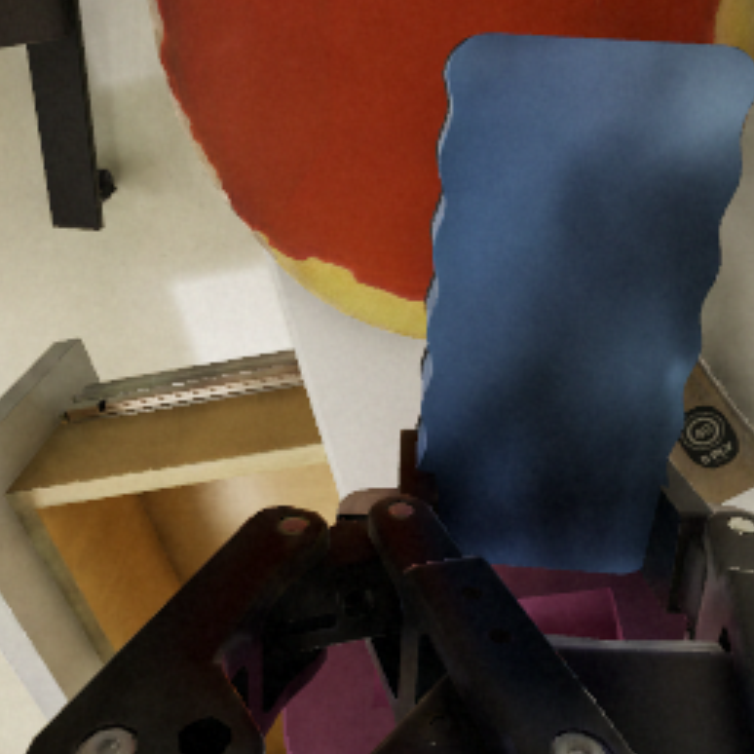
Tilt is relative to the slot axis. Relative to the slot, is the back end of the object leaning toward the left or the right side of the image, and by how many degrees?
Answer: Toward the right side, 17 degrees

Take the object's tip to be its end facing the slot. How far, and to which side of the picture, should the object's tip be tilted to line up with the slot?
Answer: 17° to the right

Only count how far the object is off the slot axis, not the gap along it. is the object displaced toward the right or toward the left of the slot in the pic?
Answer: toward the right

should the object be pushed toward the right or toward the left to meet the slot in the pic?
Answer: toward the left

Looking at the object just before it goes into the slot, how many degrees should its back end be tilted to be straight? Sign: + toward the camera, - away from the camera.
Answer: +5°

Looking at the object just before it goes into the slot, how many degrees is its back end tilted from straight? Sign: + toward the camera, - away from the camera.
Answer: -5°

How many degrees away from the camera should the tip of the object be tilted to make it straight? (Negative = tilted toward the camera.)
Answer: 5°

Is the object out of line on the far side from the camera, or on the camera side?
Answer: On the far side from the camera, 14 mm.

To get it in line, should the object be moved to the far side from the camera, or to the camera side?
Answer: To the camera side, 14 mm.
